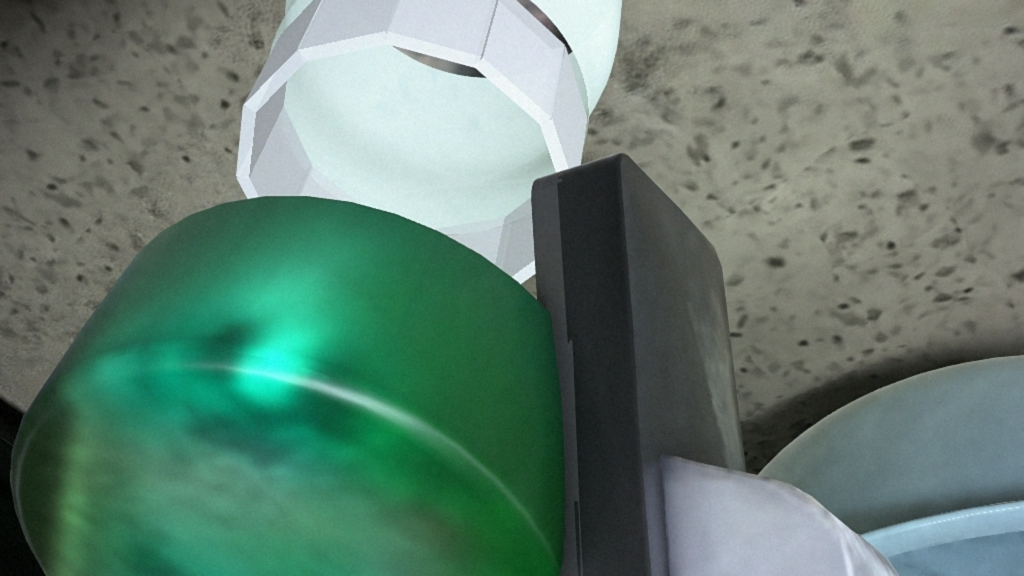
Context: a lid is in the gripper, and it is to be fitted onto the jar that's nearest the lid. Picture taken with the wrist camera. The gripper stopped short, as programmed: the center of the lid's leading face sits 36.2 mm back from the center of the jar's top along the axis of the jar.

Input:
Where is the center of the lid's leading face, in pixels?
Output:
x=356, y=410
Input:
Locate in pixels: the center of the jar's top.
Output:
x=403, y=185
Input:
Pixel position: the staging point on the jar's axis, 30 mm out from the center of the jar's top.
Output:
x=338, y=391
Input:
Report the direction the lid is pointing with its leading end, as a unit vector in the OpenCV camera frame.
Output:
[0.21, -0.60, 0.77]
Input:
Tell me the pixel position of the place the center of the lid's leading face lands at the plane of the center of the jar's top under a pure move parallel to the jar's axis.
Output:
x=433, y=152
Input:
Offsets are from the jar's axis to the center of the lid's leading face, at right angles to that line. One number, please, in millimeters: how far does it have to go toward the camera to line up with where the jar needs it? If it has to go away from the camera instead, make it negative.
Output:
-5.4 mm
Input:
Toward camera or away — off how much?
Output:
5.4 mm toward the camera.
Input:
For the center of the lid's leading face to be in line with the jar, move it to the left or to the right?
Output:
left
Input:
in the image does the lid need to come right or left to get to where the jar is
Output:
left
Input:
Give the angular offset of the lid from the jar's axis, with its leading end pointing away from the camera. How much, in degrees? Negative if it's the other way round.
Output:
2
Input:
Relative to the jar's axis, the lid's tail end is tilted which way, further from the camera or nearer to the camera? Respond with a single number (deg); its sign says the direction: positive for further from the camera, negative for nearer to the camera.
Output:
-2
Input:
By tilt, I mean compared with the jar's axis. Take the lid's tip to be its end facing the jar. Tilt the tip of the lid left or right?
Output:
Left
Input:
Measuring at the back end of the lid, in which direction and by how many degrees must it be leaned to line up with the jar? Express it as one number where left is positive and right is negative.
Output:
-6°
